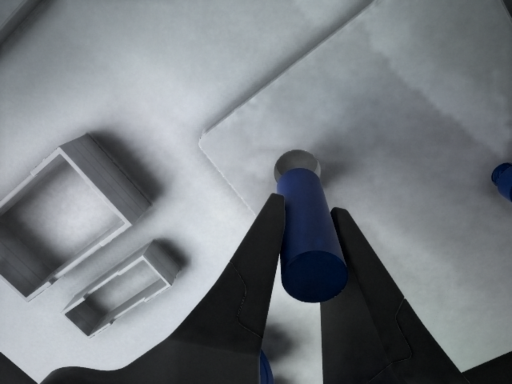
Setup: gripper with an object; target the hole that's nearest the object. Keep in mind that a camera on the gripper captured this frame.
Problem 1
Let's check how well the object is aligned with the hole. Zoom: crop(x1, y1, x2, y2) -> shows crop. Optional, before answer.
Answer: crop(230, 100, 460, 330)
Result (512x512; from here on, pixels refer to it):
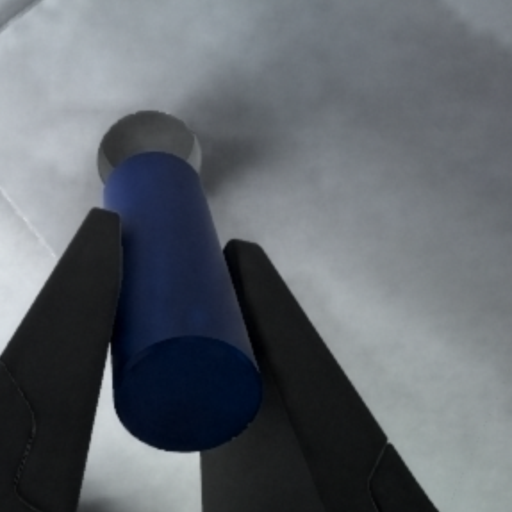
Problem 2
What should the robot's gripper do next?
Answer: Swing the object's tail end 3 degrees left and 6 degrees toward the camera, pivoting on its leading end. Move the object 4.0 mm toward the camera. Then guide it straight in.
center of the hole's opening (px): [149, 160]
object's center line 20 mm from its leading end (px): [163, 260]
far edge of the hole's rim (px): [152, 208]
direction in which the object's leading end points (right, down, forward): [0.03, -0.45, 0.89]
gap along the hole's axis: 6.1 mm
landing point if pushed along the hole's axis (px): [151, 183]
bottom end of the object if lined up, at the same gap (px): [149, 173]
